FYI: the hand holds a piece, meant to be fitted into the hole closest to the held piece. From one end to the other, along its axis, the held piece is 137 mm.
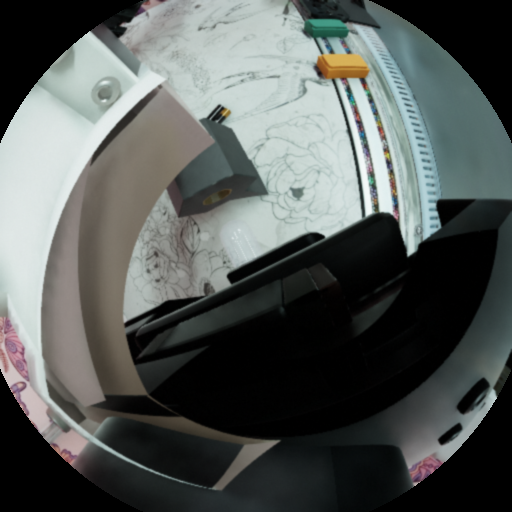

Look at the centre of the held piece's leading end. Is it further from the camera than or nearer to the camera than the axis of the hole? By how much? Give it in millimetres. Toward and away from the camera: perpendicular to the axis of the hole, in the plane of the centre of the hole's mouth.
Unclear from this view: probably between 27.0 mm nearer and 16.0 mm nearer. I'd look again from closer, or from another side.
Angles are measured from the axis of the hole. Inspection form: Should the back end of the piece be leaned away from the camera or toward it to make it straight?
The back end should be leaned 4.5° away from the camera.
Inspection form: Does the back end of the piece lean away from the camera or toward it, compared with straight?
The back end leans 4.5° toward the camera.
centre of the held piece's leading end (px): [229, 222]
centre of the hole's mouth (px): [217, 197]
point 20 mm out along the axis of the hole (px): [229, 223]
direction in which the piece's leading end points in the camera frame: [-0.45, -0.89, -0.01]
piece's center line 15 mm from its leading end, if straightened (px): [240, 246]
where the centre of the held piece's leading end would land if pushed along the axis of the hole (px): [213, 189]
